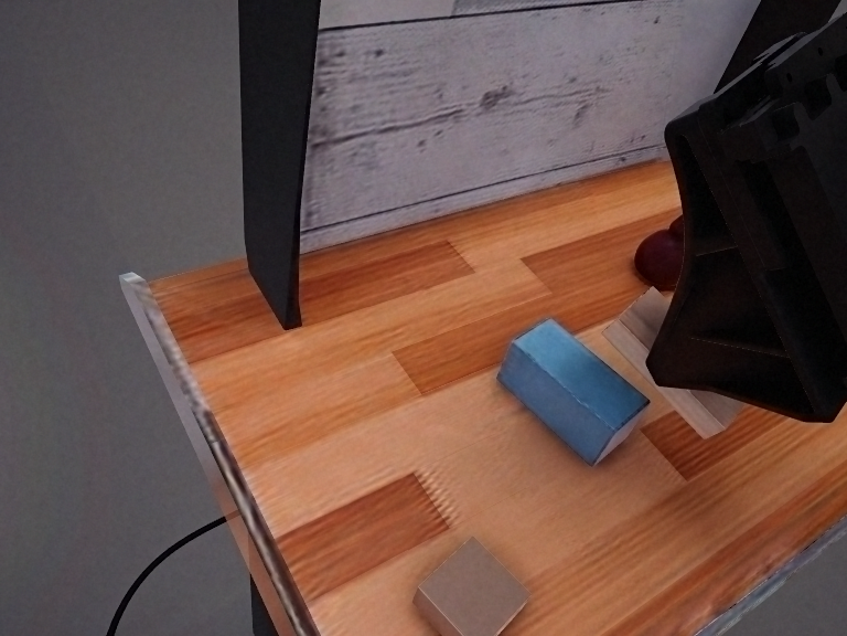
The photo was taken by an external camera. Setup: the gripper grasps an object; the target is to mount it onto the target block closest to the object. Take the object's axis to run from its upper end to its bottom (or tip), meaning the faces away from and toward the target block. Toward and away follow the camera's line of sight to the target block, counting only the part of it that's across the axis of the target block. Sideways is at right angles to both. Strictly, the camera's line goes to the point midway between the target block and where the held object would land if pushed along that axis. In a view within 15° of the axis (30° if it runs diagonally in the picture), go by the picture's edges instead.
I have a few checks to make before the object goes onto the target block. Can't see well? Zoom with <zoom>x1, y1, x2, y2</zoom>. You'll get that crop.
<zoom>437, 226, 847, 636</zoom>
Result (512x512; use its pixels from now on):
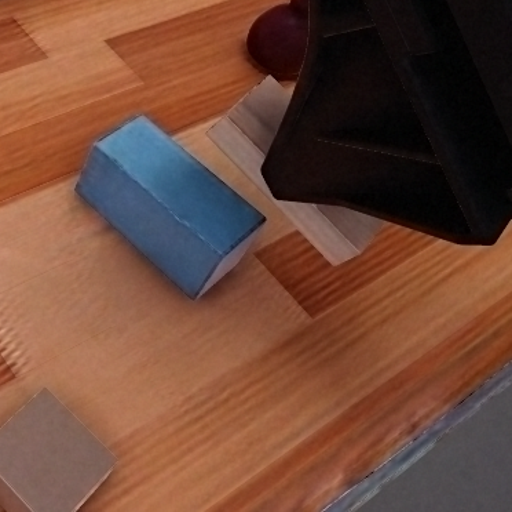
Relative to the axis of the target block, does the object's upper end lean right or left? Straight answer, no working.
Right
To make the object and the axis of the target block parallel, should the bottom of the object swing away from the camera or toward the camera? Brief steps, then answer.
Bottom at [288, 176]
10 mm back along its center line: [306, 164]
If it were straight, that would be at [301, 157]
The difference has a component of 3.4 px toward the camera
At about 1.95 px/mm, that's 3.4 / 1.95 = 1.7 mm
Its upper end leans asin(1.7 / 10) = 10° that way, so its bottom points away from the camera
Final answer: Toward
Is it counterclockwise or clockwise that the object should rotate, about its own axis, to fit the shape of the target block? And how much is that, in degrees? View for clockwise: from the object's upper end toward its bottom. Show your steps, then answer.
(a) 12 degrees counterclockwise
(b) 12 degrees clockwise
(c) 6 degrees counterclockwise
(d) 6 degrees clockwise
Across its bottom, its midline runs from [226, 112] to [353, 242]
Matched to the target block, that would run from [231, 108] to [349, 247]
So it's rolled about 6° counterclockwise
Final answer: d
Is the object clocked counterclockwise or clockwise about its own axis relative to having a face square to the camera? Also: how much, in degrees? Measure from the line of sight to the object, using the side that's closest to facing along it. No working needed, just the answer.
10 degrees counterclockwise
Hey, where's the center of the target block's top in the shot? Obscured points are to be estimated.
[179, 179]
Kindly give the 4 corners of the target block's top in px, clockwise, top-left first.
[91, 141], [141, 110], [270, 218], [223, 258]
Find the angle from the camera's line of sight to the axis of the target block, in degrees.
45
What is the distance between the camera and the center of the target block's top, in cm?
30.8 cm
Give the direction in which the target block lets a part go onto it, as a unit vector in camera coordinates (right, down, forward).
[-0.17, 0.68, 0.71]
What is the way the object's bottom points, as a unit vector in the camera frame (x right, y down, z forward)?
[-0.26, 0.44, 0.86]
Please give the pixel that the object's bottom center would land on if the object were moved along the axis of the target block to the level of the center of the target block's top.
[270, 203]
